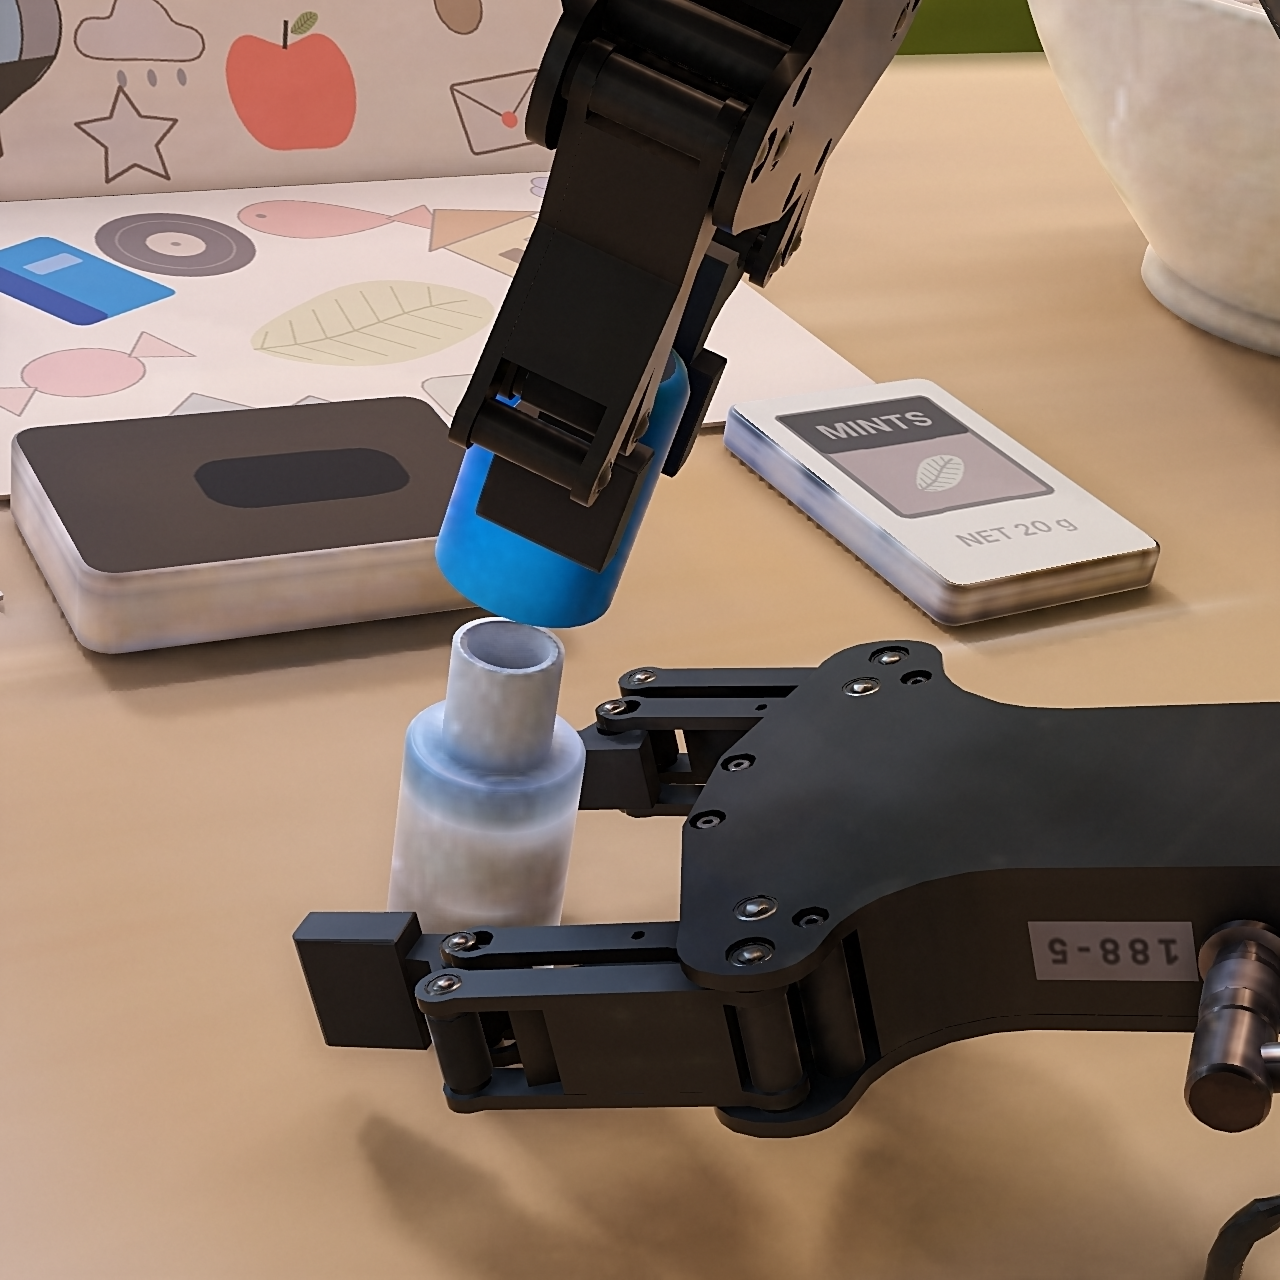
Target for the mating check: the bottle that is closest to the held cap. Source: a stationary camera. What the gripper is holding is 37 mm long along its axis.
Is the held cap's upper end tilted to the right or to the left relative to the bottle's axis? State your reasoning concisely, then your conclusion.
Leading end at [524, 571]
10 mm back along its center line: [544, 513]
If it were straight, that would be at [532, 509]
The difference has a component of 12.5 px to the right
At about 7.24 px/mm, that's 12.5 / 7.24 = 1.7 mm
Its upper end leans asin(1.7 / 10) = 10° that way, so its leading end points to the left
So: Right
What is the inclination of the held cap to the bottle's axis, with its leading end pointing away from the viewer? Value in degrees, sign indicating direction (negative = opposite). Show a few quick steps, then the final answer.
If it were straight, the held cap would be seen about 61° from end-on
It's seen about 58° from end-on
Its upper end leans 61 - 58 = 3° toward the viewer, so its leading end points away from the viewer
So: 3
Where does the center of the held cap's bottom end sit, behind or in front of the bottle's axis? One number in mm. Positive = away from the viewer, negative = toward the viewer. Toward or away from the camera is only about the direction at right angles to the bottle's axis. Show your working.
Leading end at [524, 571], bottle at [508, 646]
Gap along the axis ≈ 10.4 mm
Pushed straight on, it lands at [516, 634]
Its miss has a component of 12.6 px away from the viewer
Scale that way ≈ 3.64 px/mm
Offset = 12.6 / 3.64 = 3.5 mm
So: 3.5
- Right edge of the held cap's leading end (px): [612, 596]
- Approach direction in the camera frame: [-0.14, 0.85, 0.51]
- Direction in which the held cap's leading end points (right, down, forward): [-0.31, 0.78, 0.54]
